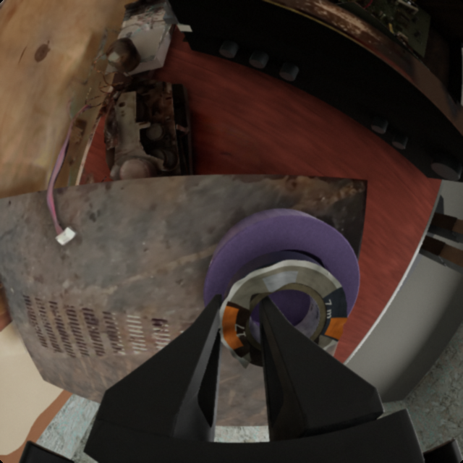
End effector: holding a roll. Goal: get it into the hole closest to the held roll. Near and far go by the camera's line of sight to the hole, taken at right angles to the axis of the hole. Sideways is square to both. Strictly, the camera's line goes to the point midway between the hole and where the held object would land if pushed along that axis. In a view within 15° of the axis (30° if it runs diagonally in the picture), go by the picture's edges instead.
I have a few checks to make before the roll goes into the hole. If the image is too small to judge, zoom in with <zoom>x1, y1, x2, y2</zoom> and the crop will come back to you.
<zoom>150, 160, 380, 390</zoom>
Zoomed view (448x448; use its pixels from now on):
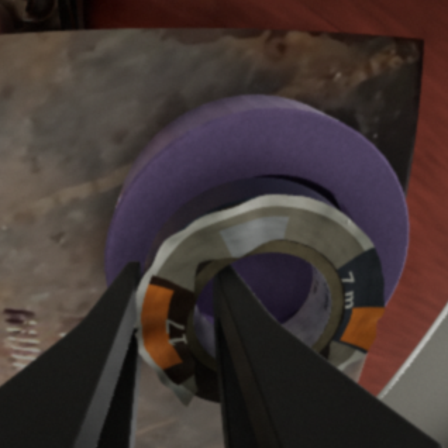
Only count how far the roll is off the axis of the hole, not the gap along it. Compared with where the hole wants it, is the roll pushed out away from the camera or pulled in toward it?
Pulled in
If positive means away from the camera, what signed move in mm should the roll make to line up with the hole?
+7.0 mm
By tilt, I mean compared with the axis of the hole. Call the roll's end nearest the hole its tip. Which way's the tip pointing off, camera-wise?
Away from the camera.
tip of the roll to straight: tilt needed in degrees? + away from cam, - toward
-4°
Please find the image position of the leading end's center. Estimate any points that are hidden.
(253, 283)
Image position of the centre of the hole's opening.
(266, 269)
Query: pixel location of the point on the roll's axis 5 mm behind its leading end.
(256, 291)
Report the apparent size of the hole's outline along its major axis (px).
197 px
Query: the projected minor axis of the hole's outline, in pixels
165 px
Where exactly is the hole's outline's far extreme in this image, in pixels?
(289, 338)
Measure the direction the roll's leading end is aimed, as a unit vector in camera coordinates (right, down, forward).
[0.05, -0.15, 0.99]
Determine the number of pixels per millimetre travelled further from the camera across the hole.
2.6
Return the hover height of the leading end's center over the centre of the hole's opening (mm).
15.6 mm
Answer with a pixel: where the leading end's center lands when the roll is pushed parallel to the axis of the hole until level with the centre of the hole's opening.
(245, 257)
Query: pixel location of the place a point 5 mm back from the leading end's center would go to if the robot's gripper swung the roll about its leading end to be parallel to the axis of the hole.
(256, 293)
